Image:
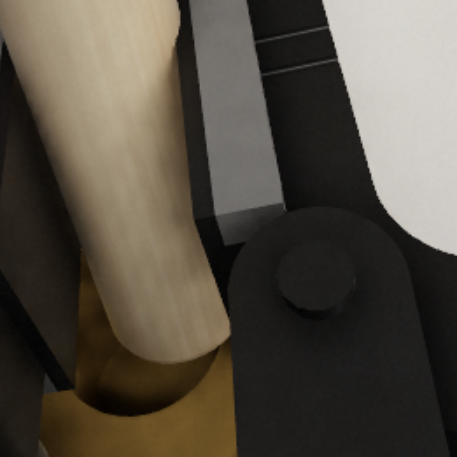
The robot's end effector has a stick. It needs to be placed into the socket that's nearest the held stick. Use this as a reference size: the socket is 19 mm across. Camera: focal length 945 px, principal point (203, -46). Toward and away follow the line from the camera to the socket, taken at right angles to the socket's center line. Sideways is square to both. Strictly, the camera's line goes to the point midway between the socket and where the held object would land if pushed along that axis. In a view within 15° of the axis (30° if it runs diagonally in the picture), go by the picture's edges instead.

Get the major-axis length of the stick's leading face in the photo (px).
139 px
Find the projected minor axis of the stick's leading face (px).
108 px
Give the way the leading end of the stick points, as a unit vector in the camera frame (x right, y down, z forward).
[0.20, 0.86, 0.47]
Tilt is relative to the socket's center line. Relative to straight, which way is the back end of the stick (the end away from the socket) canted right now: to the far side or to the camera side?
Far side
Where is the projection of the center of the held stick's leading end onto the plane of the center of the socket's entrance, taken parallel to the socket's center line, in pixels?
(185, 321)
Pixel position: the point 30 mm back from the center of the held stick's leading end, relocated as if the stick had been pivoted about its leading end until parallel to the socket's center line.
(112, 144)
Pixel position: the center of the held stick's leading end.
(180, 309)
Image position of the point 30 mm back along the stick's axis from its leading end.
(114, 91)
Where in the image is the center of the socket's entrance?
(139, 328)
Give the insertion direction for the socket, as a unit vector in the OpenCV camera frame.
[0.18, 0.73, 0.66]
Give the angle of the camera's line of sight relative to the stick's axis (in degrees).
42°
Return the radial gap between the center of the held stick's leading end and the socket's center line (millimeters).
5 mm
